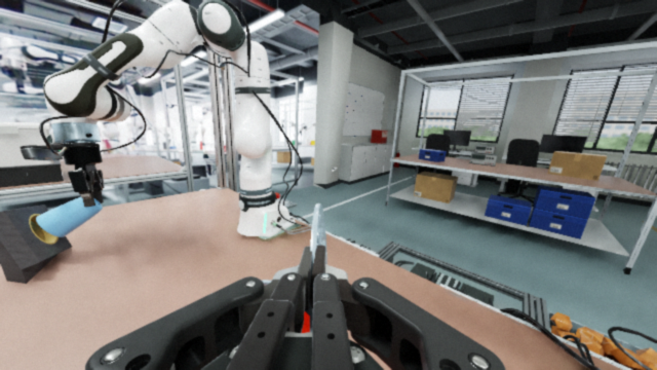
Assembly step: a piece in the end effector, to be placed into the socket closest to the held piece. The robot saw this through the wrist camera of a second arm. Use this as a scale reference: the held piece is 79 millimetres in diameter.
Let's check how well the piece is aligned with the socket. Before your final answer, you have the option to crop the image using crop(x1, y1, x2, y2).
crop(10, 170, 120, 280)
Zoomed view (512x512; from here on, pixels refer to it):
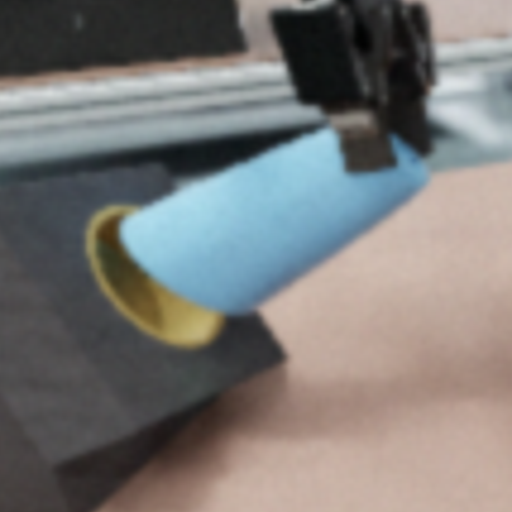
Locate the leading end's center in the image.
(192, 265)
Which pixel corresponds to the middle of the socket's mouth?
(159, 276)
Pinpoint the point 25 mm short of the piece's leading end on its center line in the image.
(241, 237)
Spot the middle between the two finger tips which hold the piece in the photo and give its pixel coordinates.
(395, 171)
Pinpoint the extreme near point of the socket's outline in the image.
(113, 292)
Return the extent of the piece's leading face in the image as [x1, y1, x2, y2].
[119, 214, 259, 315]
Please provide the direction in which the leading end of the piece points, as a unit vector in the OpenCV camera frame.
[-0.71, 0.59, -0.38]
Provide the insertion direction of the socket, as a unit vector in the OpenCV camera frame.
[-0.81, 0.40, -0.43]
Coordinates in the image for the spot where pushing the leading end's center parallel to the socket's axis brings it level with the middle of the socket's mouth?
(166, 274)
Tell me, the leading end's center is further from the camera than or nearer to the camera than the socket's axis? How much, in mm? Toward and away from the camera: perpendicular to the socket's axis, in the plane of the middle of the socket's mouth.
Hard to tell from this view: somewhere between 0 mm and 18 mm further. A closer look or another angle would help.
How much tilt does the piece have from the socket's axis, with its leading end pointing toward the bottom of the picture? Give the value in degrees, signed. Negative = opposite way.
13.1
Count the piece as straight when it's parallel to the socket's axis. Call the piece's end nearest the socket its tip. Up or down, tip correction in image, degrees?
Up 13.1°
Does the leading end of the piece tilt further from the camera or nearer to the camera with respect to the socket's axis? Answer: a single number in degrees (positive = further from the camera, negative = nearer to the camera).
-1.3
